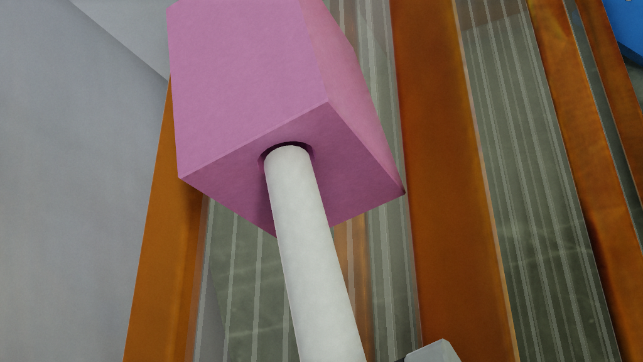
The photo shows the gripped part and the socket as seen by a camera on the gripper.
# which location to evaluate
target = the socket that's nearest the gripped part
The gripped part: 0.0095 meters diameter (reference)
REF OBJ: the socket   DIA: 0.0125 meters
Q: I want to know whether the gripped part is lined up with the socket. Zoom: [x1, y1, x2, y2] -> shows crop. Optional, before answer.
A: [140, 40, 400, 300]
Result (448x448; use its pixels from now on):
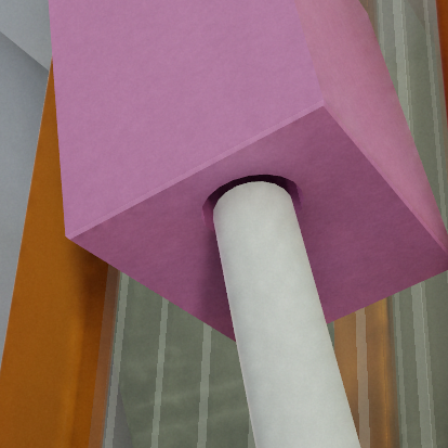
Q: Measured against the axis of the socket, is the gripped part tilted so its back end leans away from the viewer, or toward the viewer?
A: toward
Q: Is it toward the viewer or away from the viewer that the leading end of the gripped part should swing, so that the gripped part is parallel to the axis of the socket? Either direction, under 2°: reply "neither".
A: toward
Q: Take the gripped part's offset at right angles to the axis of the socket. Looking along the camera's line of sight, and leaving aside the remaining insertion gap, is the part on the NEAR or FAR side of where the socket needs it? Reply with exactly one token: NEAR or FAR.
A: NEAR
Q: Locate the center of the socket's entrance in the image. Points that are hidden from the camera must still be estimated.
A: [253, 207]
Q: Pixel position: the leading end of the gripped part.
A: [253, 211]
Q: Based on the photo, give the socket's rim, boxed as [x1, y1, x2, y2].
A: [201, 174, 303, 237]
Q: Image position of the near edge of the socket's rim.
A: [246, 176]
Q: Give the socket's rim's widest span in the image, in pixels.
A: 104 px
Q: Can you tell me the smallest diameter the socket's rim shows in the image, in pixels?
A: 61 px
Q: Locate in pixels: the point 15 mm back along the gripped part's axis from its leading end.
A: [275, 308]
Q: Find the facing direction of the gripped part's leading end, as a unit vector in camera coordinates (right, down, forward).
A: [-0.21, -0.71, 0.67]
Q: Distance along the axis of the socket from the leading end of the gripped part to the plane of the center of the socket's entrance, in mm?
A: 1.7 mm
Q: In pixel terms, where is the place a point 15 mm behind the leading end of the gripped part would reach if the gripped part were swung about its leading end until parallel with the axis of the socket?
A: [277, 321]
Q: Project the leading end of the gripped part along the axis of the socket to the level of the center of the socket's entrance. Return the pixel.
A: [250, 200]
